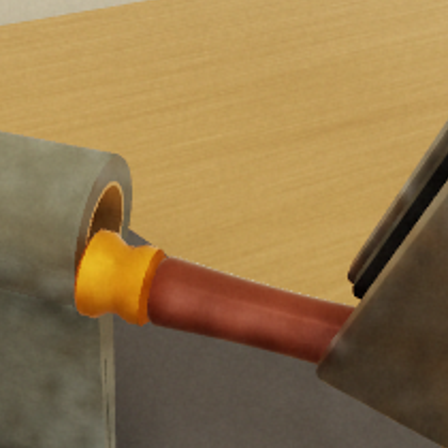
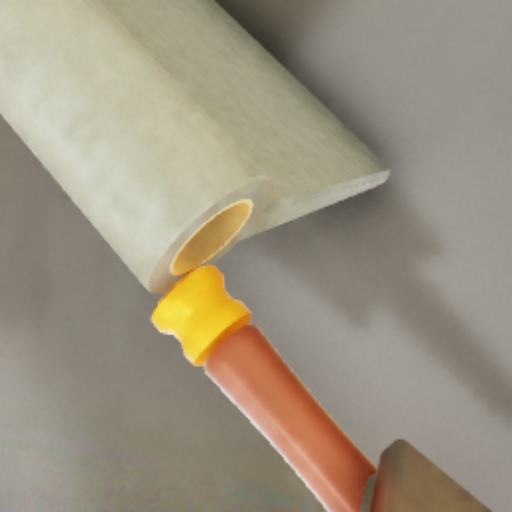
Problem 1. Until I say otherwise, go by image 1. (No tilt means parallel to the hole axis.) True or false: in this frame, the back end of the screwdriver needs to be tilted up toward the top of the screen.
True
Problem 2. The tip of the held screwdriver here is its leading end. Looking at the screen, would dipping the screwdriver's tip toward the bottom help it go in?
Yes
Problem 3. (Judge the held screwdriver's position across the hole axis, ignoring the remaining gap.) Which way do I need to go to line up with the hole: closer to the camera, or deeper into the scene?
Deeper into the scene.
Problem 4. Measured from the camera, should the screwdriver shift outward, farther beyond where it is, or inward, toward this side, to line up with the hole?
Outward
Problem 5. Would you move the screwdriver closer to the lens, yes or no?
No
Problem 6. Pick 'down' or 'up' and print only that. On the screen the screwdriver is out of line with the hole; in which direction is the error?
down
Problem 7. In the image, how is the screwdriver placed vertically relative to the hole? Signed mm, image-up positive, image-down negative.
-5.6 mm
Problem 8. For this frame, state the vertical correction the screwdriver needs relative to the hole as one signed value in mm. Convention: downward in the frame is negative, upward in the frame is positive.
+5.6 mm
